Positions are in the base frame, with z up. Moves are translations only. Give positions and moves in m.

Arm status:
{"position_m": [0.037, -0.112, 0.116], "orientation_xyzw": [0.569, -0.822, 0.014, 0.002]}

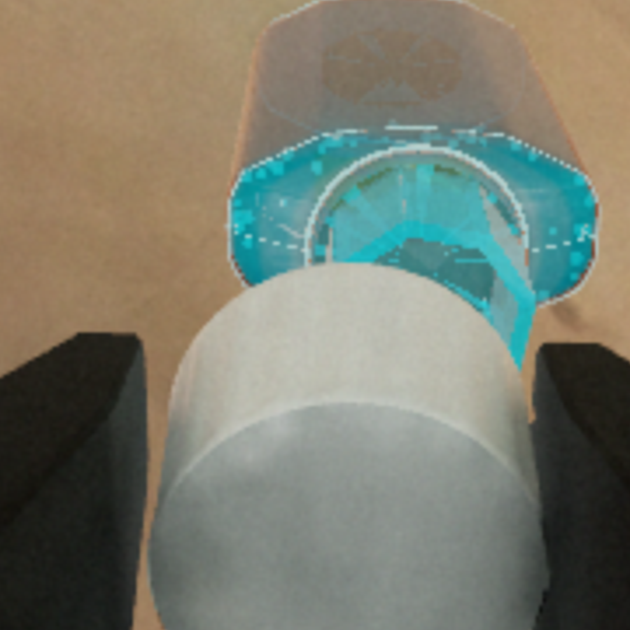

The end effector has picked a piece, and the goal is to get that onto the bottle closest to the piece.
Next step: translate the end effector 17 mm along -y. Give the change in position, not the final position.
[0.000, -0.017, 0.000]
